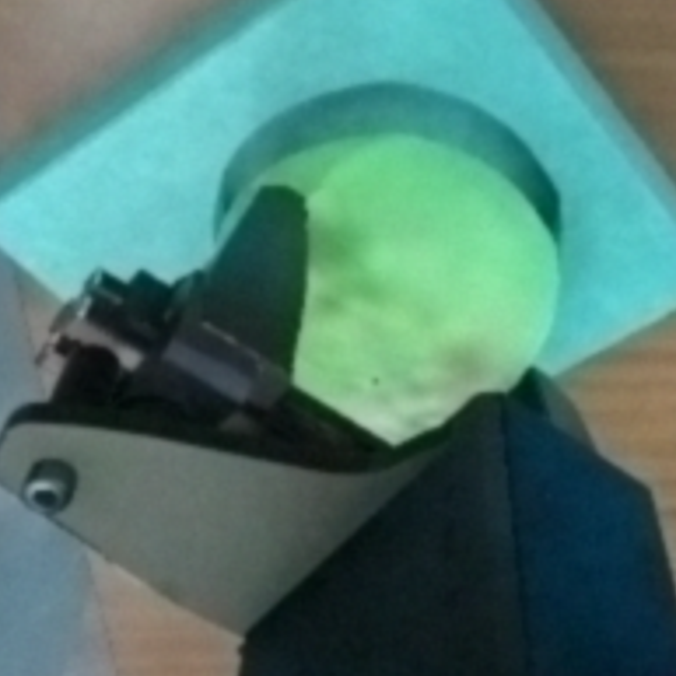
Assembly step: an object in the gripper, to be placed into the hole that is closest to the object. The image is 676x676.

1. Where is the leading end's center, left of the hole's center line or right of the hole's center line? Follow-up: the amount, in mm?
0 mm
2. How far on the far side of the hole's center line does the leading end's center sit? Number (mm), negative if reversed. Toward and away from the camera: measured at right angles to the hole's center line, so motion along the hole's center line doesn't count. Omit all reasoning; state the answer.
4
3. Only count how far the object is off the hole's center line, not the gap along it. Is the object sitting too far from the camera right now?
Yes
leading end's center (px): [385, 278]
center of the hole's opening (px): [386, 239]
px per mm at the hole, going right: 5.3
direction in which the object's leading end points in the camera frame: [-0.02, -0.51, 0.86]
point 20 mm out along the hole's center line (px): [380, 307]
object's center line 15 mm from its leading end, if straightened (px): [380, 331]
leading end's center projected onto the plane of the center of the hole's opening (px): [387, 254]
